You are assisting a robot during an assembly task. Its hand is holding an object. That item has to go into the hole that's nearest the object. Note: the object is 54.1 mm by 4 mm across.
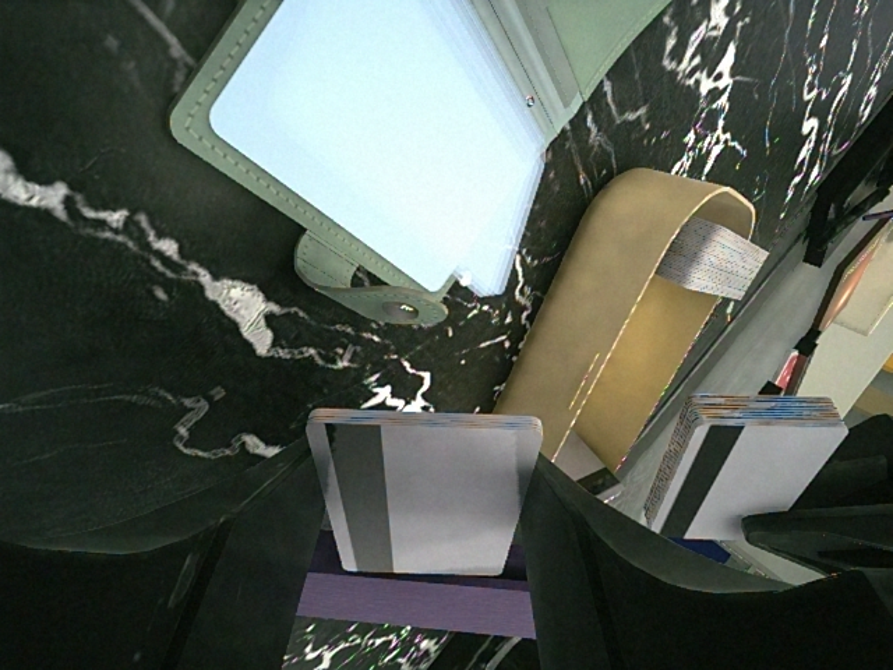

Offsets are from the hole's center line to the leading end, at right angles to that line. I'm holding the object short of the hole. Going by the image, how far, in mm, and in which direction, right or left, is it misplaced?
12.8 mm, left

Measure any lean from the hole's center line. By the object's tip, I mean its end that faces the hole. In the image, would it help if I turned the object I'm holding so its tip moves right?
Yes

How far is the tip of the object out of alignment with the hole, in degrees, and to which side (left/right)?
4 degrees, left

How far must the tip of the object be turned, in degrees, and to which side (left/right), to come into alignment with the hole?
4 degrees, right

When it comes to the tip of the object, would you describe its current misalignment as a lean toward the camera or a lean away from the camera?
Away

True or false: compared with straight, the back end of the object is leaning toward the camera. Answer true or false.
true

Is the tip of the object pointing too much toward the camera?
No

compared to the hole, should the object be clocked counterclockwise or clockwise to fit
clockwise

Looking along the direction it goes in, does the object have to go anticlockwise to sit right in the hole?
No
